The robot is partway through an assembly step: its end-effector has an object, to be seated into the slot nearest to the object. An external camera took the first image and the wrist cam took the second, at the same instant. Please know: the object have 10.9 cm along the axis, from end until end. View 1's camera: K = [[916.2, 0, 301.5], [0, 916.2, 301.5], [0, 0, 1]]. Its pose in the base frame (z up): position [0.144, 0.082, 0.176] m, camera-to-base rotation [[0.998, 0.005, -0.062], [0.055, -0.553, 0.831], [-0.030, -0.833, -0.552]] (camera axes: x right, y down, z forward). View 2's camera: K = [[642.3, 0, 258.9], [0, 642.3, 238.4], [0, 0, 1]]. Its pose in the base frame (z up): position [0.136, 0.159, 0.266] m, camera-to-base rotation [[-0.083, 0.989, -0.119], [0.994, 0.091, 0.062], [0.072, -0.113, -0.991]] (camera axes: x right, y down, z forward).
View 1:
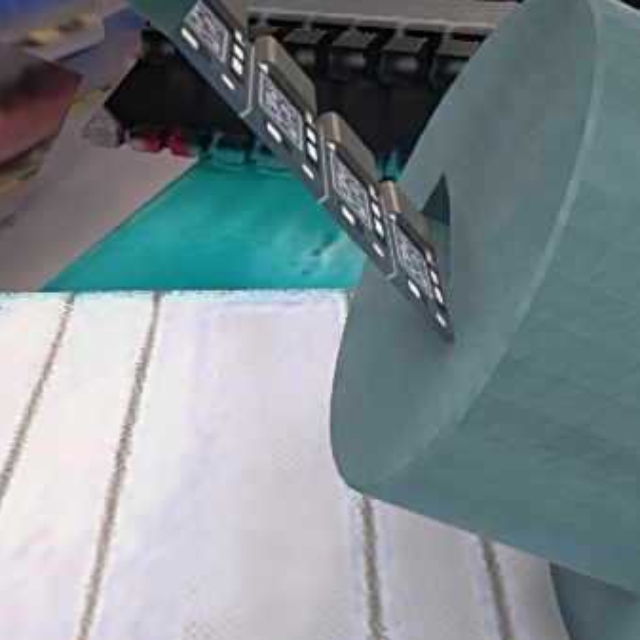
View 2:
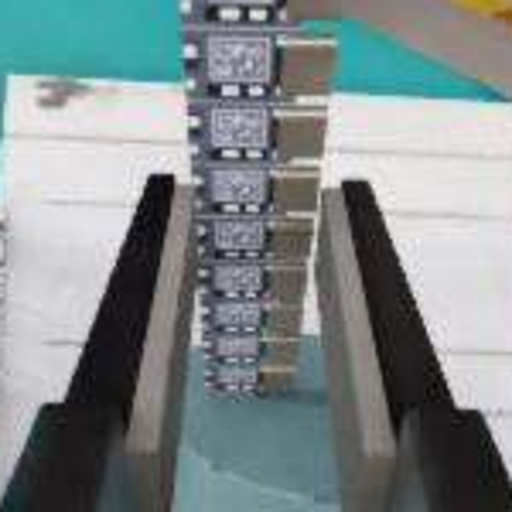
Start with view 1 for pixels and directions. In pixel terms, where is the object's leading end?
[438, 288]
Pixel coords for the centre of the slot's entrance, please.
[438, 235]
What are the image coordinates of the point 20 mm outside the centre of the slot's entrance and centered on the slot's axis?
[289, 172]
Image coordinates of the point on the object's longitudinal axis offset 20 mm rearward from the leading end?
[329, 163]
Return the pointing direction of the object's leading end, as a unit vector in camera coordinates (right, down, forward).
[0.62, 0.62, 0.48]
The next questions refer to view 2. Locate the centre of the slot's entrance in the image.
[306, 397]
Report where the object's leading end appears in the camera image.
[249, 389]
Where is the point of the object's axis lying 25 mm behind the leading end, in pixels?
[249, 322]
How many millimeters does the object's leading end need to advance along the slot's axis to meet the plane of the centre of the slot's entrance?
1.1 mm
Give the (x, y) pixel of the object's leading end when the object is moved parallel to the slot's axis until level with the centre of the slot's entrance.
[248, 393]
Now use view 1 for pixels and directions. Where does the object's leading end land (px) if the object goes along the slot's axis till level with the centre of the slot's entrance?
[447, 291]
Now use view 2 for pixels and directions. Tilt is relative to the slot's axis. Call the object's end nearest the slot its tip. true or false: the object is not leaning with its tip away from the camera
false
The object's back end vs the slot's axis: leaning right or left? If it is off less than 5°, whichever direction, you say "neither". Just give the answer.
neither
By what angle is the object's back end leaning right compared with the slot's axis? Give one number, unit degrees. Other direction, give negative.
-2
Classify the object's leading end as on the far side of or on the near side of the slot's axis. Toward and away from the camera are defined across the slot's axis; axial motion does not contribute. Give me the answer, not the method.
near side
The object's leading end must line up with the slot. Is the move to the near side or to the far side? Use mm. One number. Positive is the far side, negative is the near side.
1.9
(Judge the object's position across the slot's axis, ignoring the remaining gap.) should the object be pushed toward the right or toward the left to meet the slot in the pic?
toward the right
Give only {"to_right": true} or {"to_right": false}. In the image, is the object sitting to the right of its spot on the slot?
{"to_right": false}
